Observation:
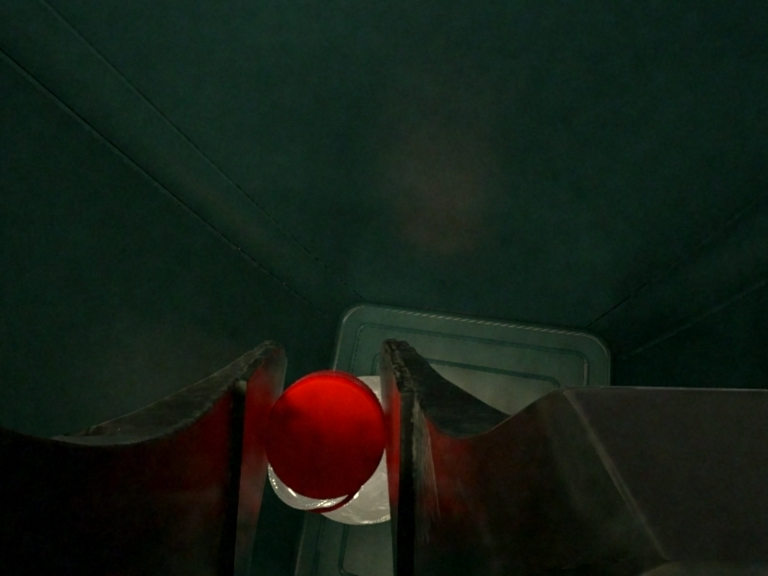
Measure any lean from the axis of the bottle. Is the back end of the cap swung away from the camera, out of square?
No
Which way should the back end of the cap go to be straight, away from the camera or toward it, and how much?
Away from the camera, 12 degrees.
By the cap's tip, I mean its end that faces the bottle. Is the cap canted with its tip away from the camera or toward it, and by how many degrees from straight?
Tip away from the camera, 12°
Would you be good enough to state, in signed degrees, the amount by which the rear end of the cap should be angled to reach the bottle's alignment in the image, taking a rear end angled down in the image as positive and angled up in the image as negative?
-12°
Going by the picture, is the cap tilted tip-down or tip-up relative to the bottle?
tip-up
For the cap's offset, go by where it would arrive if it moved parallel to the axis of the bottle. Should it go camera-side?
No.
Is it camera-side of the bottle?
Yes.
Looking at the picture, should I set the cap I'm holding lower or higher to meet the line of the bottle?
lower
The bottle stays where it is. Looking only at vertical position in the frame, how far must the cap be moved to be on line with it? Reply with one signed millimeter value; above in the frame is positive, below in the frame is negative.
-9.1 mm
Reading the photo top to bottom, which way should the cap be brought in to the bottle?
Toward the bottom
